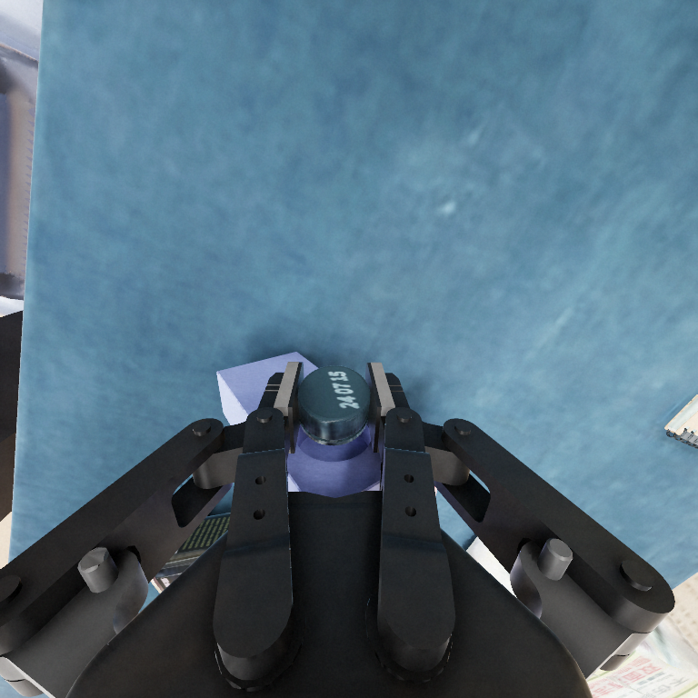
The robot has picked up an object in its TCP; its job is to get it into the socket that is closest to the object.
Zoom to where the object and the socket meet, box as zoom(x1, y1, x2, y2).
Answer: zoom(230, 350, 390, 510)
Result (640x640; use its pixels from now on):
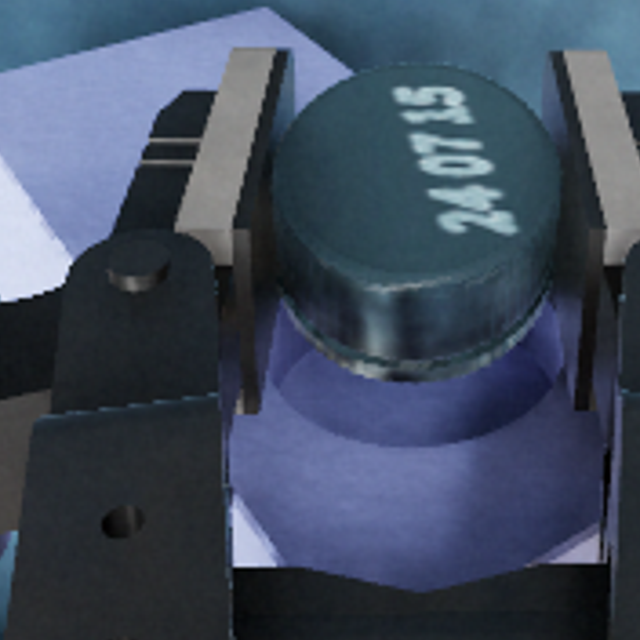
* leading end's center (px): (415, 257)
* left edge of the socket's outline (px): (265, 338)
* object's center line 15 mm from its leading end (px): (419, 177)
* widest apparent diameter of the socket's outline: 299 px
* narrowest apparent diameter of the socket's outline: 196 px
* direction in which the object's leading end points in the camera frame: [-0.06, 0.70, 0.71]
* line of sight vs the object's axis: 33°
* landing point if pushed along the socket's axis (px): (415, 329)
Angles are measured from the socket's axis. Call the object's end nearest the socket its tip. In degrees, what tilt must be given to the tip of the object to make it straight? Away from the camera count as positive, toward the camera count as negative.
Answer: -21°
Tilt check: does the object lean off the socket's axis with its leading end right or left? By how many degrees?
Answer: left, 1°
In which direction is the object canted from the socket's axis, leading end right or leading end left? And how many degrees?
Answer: left, 1°
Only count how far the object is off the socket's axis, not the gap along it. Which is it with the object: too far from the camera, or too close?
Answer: Too far from the camera, 1.6 mm.
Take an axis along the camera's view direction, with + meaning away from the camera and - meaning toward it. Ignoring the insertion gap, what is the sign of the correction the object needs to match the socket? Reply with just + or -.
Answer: -
